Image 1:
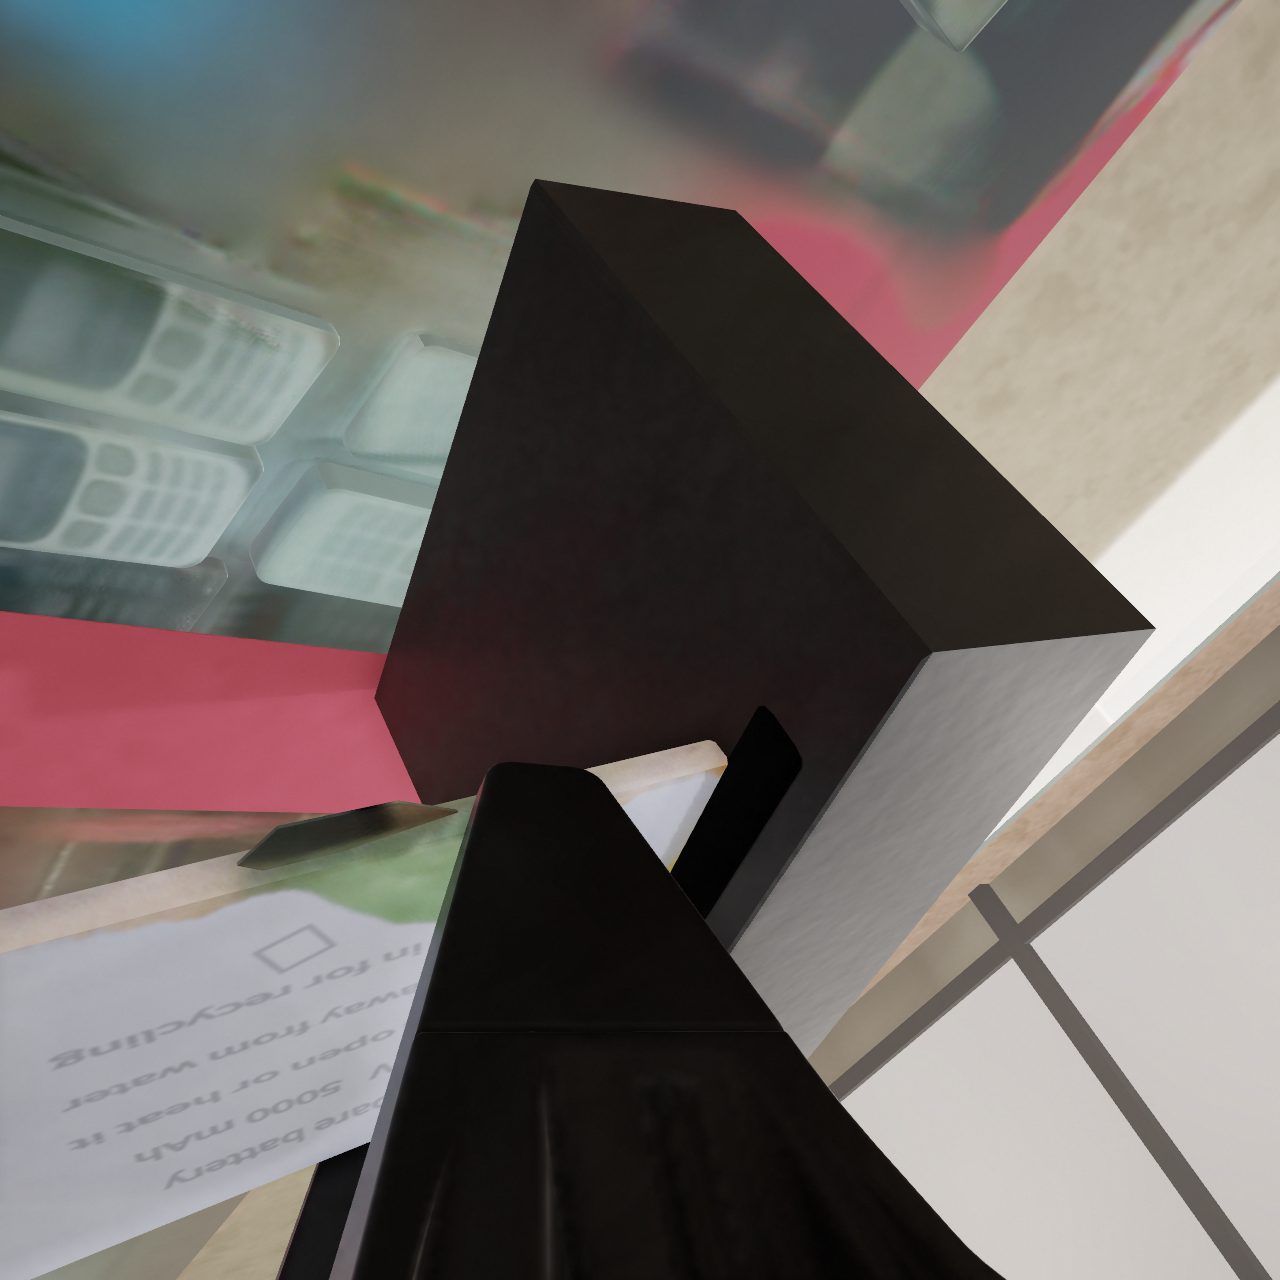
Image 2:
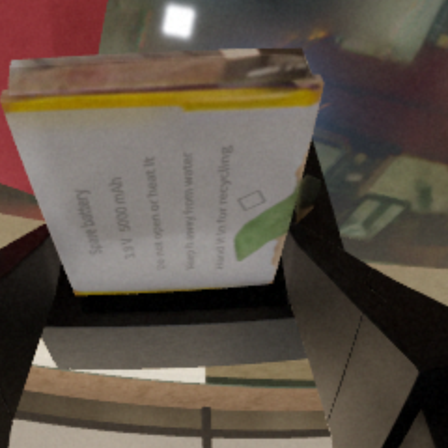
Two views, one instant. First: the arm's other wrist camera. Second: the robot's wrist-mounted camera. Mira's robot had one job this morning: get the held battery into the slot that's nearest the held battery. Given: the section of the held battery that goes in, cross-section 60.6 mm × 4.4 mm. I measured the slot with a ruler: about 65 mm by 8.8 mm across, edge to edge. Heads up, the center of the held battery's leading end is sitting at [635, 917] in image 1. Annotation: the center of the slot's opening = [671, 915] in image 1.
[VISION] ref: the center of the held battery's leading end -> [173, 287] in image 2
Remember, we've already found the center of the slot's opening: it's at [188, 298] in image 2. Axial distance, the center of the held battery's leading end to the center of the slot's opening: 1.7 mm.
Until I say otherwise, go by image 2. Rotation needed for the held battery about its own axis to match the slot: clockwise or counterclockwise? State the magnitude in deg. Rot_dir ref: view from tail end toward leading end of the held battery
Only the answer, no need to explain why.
1° clockwise
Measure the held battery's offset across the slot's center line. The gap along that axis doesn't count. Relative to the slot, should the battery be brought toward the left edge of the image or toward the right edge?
It should be brought toward the right edge.
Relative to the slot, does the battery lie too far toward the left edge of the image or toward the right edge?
It lies too far toward the left edge.
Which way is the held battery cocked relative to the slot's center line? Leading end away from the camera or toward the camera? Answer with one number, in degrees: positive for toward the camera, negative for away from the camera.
-5
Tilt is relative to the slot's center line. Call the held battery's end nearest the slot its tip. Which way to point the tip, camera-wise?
Toward the camera.
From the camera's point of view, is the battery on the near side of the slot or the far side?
The far side.
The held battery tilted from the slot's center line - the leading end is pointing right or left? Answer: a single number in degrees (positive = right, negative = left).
0
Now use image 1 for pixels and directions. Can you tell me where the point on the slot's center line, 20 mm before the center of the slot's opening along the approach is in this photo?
[524, 950]
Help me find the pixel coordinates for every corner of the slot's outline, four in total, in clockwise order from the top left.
[762, 699], [806, 760], [599, 1086], [572, 1029]
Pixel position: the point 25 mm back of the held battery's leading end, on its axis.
[454, 977]
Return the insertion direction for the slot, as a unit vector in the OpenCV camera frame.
[0.83, -0.07, 0.56]
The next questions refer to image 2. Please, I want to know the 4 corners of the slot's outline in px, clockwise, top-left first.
[82, 288], [291, 279], [295, 303], [80, 313]
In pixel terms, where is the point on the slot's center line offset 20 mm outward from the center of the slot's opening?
[188, 262]
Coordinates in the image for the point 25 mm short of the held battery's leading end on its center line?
[170, 245]
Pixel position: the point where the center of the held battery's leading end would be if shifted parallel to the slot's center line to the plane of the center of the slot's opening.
[173, 289]
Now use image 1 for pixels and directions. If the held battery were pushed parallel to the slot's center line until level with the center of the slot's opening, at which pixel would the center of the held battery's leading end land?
[647, 914]
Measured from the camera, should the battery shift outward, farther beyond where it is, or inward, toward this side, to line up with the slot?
Inward
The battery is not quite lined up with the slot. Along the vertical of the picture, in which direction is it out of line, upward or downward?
Upward
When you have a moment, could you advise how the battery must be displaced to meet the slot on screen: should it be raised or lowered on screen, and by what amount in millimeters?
Lowered, 0.7 mm
